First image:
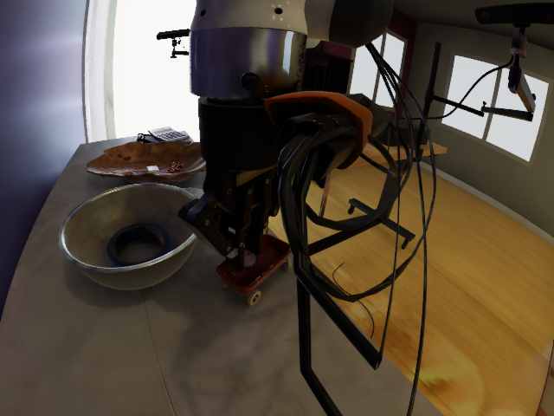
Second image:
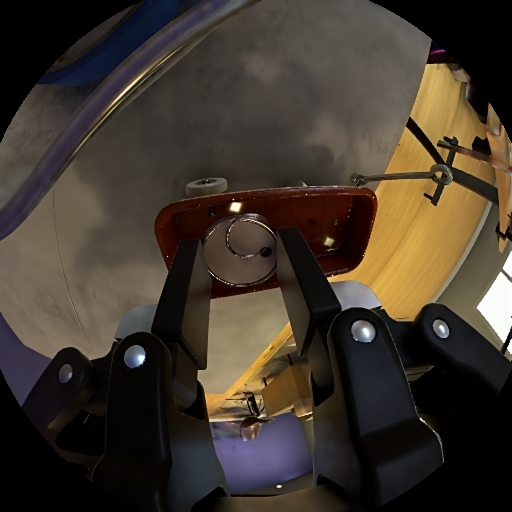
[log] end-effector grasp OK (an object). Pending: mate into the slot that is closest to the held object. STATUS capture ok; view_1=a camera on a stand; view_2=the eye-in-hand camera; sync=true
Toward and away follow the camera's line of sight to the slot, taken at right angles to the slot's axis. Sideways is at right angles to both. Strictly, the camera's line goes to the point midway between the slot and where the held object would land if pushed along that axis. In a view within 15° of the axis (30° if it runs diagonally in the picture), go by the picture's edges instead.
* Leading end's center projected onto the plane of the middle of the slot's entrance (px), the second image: [240, 242]
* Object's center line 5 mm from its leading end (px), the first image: [244, 255]
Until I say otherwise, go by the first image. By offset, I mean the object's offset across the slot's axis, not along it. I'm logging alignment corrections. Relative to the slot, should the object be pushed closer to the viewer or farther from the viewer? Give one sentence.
It should be pushed farther from the viewer.
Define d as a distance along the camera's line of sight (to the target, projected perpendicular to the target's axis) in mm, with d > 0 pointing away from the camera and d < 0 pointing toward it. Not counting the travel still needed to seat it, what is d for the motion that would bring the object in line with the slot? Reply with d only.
11.0
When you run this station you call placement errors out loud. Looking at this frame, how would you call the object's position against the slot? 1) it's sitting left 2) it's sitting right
1
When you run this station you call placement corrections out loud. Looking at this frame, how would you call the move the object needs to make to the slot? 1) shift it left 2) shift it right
2
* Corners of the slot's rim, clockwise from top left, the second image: [155, 215], [377, 194], [357, 268], [185, 300]
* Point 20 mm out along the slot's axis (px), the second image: [300, 277]
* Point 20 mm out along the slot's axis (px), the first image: [257, 244]
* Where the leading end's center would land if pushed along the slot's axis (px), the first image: [244, 262]
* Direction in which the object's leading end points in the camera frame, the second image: [-0.10, -0.57, 0.82]
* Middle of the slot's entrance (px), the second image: [282, 247]
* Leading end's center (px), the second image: [243, 251]
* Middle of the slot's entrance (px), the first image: [256, 257]
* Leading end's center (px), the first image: [244, 258]
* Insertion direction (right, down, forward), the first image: [-0.11, 0.86, 0.49]
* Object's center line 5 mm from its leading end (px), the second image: [243, 259]
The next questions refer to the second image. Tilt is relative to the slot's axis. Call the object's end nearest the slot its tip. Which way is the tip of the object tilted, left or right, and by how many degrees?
Right, 5 degrees
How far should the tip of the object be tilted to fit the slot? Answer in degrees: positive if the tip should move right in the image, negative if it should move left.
-5°
